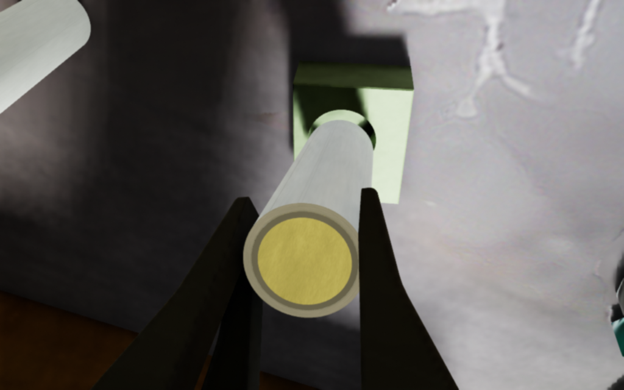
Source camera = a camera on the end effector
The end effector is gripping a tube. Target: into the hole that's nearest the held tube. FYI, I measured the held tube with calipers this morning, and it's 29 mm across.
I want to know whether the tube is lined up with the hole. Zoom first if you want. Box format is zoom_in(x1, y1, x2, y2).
zoom_in(220, 30, 580, 390)
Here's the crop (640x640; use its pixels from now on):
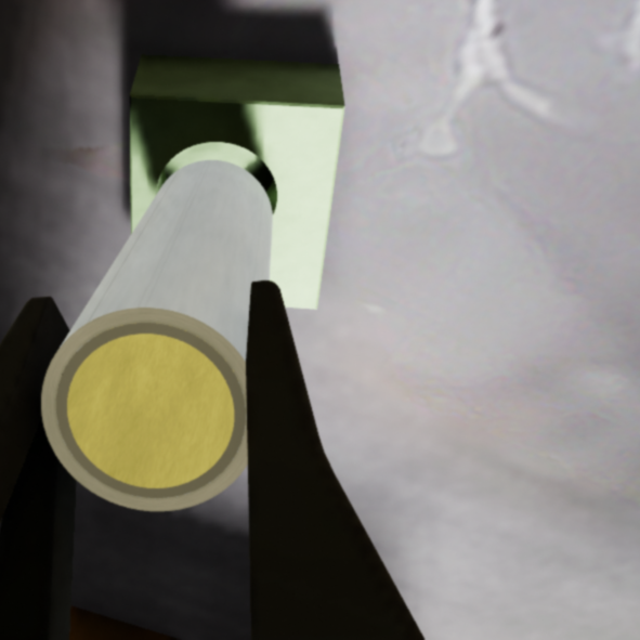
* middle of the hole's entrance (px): (216, 196)
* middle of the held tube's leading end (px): (211, 220)
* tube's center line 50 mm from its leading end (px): (192, 280)
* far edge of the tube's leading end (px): (205, 277)
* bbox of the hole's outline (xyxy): [156, 142, 277, 247]
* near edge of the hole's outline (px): (222, 142)
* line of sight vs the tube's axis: 13.8°
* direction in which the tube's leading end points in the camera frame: [0.12, -0.30, 0.95]
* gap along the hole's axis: 10.9 mm
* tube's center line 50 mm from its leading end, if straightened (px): (198, 352)
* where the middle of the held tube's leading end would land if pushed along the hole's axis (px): (214, 197)
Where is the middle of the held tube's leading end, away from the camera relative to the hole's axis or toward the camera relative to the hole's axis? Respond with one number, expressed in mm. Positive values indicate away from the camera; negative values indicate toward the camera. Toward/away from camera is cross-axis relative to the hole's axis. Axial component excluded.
0.2
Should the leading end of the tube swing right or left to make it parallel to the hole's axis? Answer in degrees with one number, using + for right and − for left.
-2.8
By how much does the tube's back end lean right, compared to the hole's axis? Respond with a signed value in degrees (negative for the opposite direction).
-2.8
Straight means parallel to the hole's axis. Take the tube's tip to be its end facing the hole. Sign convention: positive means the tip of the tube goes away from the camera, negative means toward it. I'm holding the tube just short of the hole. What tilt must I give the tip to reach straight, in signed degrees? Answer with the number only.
-18.1
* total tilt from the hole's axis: 18.3°
